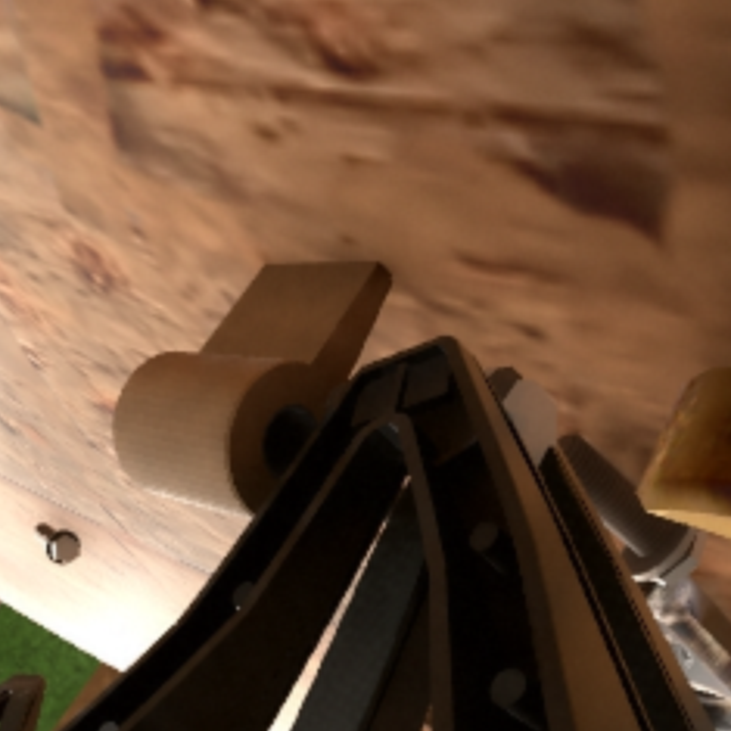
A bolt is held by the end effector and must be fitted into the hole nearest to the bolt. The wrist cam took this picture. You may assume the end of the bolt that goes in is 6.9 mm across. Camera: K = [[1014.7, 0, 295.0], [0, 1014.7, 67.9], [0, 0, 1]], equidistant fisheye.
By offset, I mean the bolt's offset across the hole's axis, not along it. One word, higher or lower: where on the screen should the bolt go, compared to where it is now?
lower

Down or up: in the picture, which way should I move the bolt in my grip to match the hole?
down

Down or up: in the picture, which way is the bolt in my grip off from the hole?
up

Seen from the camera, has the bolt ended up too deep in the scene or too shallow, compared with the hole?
Too deep

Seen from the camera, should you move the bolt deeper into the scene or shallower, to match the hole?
Shallower

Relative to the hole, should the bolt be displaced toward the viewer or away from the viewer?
Toward the viewer

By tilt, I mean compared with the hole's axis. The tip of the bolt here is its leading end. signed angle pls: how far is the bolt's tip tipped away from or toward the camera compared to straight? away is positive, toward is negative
-5°

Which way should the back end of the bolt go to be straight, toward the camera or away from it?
Toward the camera, by 5°.
